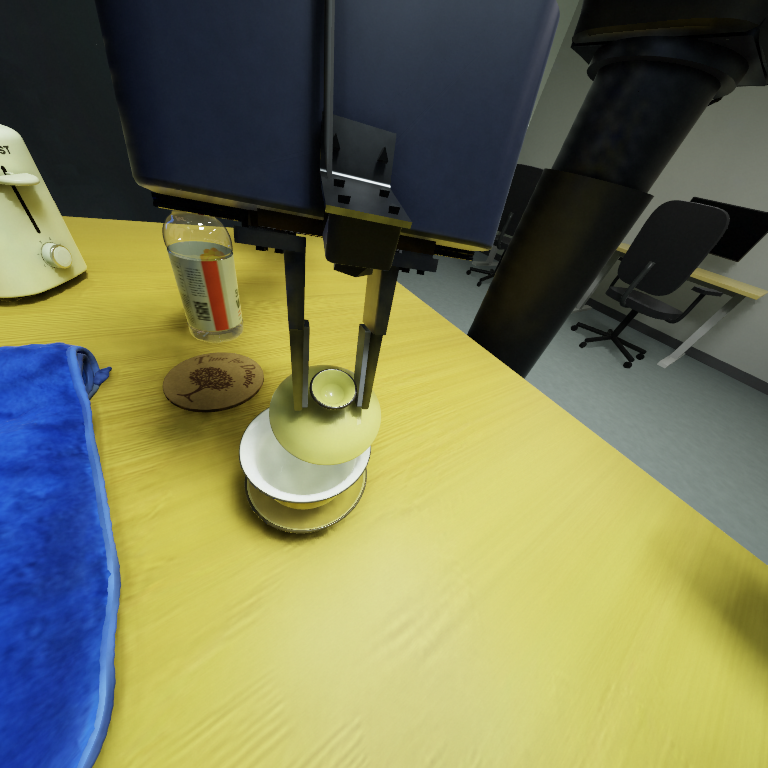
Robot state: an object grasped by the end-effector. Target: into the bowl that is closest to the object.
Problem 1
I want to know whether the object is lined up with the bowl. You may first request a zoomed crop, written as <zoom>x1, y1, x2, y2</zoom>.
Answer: <zoom>150, 330, 460, 640</zoom>
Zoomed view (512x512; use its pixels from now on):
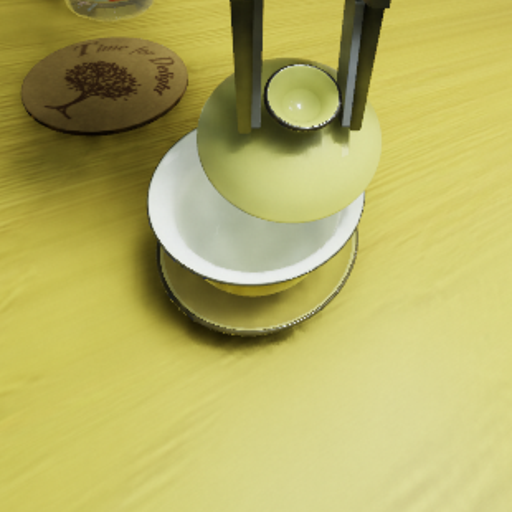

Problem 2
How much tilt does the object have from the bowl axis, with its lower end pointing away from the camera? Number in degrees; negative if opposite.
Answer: 17

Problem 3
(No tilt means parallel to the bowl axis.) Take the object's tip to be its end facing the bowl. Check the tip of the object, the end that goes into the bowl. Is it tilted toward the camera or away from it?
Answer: Away from it

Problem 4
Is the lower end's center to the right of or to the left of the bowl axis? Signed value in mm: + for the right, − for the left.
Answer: 11

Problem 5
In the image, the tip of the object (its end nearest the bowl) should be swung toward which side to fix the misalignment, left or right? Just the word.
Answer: right

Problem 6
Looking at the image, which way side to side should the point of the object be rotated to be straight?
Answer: Right

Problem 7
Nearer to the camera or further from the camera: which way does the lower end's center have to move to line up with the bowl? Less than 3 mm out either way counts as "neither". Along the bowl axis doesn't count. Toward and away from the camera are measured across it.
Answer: nearer

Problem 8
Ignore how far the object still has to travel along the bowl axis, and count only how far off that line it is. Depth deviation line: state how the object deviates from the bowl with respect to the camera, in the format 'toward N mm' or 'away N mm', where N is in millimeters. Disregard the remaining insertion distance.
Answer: away 7 mm
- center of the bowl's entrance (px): (262, 183)
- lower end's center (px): (294, 133)
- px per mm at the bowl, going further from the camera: 1.9
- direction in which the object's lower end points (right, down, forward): [-0.28, 0.52, 0.81]
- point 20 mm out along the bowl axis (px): (264, 153)
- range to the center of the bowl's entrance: 20.9 cm
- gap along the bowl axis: 25 mm
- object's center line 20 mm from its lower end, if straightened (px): (298, 98)
